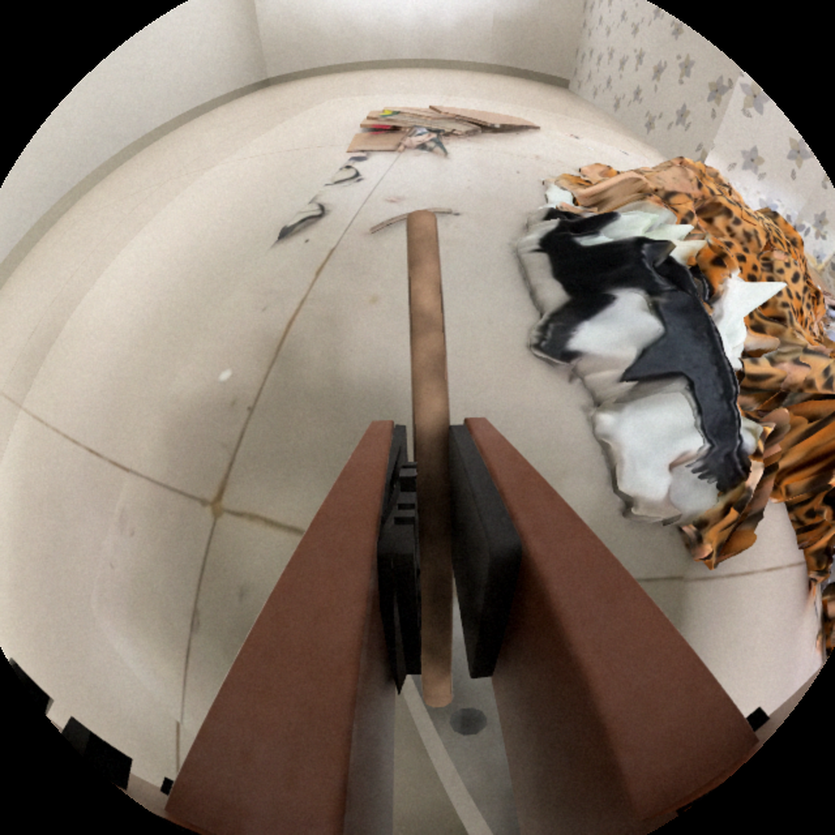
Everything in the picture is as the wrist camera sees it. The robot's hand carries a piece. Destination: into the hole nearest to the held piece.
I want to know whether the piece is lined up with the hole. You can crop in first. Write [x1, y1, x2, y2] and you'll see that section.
[380, 590, 540, 750]
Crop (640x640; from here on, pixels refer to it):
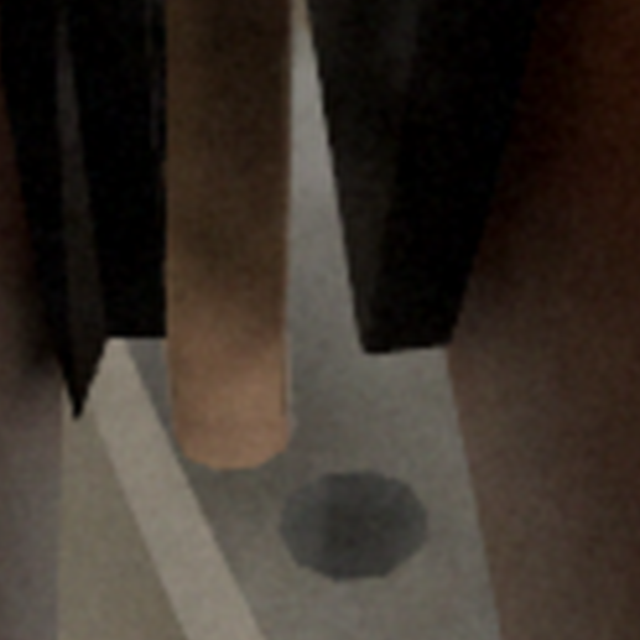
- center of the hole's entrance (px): (354, 524)
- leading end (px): (233, 431)
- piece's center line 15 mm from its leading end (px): (229, 252)
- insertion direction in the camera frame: [0.03, 1.00, 0.07]
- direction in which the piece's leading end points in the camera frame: [0.04, 0.99, -0.09]
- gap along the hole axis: 6 mm
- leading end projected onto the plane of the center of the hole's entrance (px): (232, 484)
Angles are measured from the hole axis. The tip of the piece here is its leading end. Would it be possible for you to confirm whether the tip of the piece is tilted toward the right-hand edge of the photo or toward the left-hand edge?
It is tilted toward the right-hand edge.
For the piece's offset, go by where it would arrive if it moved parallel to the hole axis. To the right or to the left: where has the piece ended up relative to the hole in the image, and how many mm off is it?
To the left, 8 mm
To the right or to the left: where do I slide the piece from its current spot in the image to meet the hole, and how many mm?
To the right, 8 mm
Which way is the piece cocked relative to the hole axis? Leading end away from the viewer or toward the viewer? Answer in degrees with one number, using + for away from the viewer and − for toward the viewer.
-9
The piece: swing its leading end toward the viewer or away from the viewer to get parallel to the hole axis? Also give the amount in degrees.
9° away
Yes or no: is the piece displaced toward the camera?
No
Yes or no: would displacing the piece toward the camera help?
Yes
